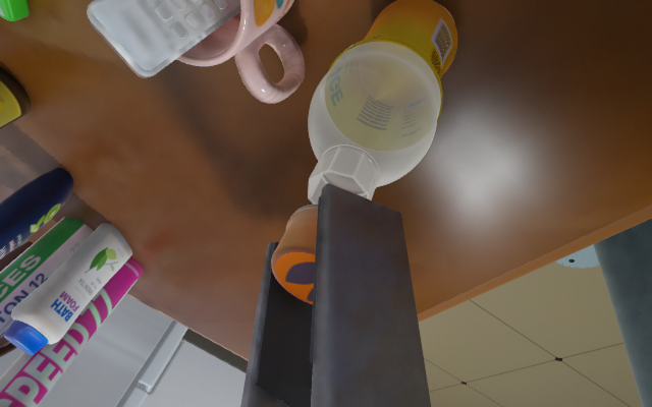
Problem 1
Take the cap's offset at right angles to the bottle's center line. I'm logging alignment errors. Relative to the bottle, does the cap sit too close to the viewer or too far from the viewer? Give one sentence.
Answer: It sits too close to the viewer.

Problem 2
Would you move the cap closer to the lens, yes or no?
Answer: No

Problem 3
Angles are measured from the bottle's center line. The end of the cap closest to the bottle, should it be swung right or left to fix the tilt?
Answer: It should be swung left.

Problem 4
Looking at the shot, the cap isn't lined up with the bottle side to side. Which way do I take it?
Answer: Left

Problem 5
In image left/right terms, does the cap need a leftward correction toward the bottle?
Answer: Yes
